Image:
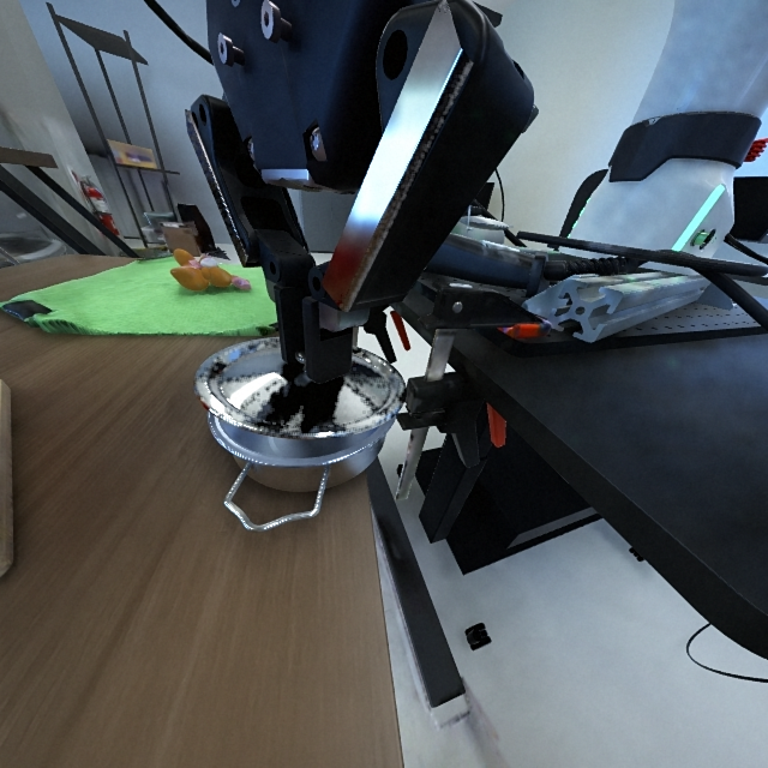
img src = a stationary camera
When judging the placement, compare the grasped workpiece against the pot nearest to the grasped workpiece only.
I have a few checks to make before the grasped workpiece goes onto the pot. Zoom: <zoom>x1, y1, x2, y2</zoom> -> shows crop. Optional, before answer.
<zoom>150, 260, 480, 590</zoom>
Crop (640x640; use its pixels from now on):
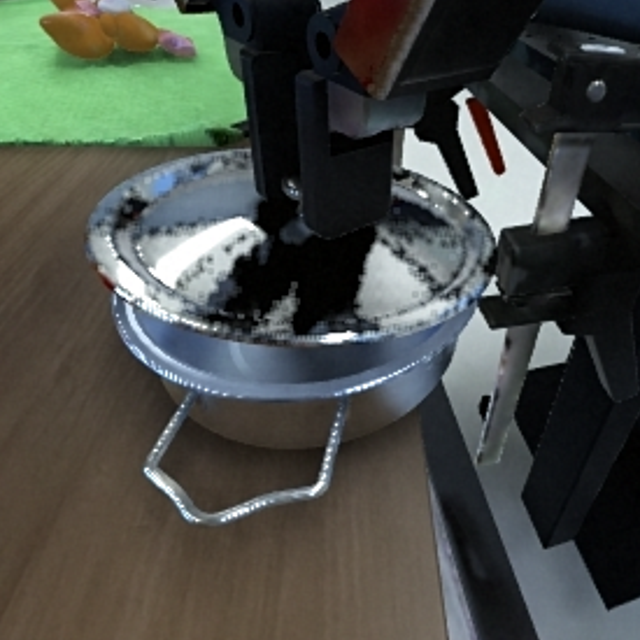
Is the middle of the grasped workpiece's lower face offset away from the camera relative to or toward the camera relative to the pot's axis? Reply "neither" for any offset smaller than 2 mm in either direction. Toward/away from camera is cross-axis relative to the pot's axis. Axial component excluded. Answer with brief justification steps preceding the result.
Bottom at (315, 226), pot at (313, 254)
Gap along the axis ≈ 12.2 mm
Pushed straight on, it lands at (317, 262)
Its miss has a component of 8.5 px toward the camera
Scale that way ≈ 2.14 px/mm
Offset = 8.5 / 2.14 = 4.0 mm
Answer: Toward
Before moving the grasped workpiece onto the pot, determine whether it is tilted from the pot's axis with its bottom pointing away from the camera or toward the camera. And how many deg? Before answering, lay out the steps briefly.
Bottom at (315, 226)
10 mm back along its center line: (317, 193)
If it were straight, that would be at (312, 194)
The difference has a component of 1.7 px away from the camera
At about 1.97 px/mm, that's 1.7 / 1.97 = 0.9 mm
Its rear end leans asin(0.9 / 10) = 5° that way, so its bottom points toward the camera
Answer: Toward, 5°
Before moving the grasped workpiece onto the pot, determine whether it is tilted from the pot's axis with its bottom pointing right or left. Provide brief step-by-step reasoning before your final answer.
Bottom at (315, 226)
10 mm back along its center line: (317, 193)
If it were straight, that would be at (312, 194)
The difference has a component of 4.6 px right
At about 4.02 px/mm, that's 4.6 / 4.02 = 1.1 mm
Its rear end leans asin(1.1 / 10) = 6° that way, so its bottom points left
Answer: Left
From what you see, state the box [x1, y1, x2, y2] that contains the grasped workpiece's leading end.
[123, 165, 472, 332]
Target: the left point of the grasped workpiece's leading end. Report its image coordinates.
(129, 221)
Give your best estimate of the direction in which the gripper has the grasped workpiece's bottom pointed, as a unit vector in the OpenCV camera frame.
[-0.19, 0.86, 0.47]
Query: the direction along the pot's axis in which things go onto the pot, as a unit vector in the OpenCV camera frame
[-0.10, 0.81, 0.57]
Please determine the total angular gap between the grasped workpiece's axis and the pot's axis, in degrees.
8°
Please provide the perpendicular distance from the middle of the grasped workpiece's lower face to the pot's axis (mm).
4.1 mm
